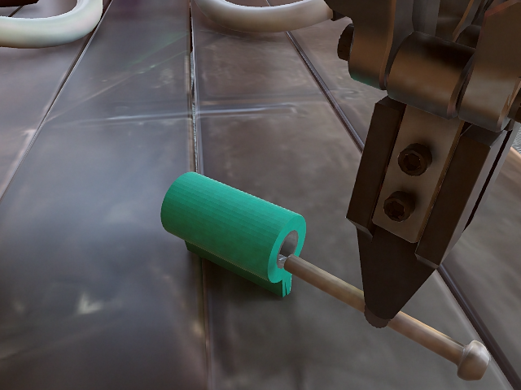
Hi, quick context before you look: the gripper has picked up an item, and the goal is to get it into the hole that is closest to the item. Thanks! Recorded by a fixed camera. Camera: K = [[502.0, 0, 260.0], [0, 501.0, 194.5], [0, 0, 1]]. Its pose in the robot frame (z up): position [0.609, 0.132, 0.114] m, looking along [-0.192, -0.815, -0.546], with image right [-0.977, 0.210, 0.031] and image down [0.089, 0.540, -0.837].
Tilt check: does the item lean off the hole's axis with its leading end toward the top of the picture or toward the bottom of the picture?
Up
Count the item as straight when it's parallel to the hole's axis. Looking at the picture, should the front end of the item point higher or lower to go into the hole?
lower
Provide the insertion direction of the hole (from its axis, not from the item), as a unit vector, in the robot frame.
[0.69, -0.73, 0.00]
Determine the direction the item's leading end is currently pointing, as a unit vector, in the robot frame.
[0.67, -0.74, 0.06]
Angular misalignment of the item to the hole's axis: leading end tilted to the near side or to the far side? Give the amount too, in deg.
1° to the near side
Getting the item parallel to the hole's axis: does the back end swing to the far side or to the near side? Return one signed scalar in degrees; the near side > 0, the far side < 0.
1
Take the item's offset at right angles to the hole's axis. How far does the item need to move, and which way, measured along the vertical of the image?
3.1 mm toward the top
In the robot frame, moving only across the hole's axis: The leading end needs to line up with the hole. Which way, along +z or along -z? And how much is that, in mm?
1.6 mm -z
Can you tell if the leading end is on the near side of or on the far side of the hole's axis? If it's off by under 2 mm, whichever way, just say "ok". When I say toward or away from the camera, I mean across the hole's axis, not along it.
Near side
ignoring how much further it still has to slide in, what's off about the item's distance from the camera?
it's too close
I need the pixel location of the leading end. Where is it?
[287, 261]
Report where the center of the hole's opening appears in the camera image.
[287, 249]
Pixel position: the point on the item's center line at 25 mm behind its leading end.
[369, 305]
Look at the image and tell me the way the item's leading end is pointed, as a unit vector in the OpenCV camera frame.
[-0.81, -0.39, 0.45]
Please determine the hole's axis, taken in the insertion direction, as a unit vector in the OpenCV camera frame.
[-0.82, -0.33, 0.46]
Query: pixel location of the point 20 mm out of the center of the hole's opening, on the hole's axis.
[350, 277]
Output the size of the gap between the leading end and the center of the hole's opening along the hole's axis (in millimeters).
3.8
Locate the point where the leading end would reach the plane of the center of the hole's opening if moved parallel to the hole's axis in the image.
[276, 256]
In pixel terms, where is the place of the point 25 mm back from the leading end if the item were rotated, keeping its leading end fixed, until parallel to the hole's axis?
[371, 300]
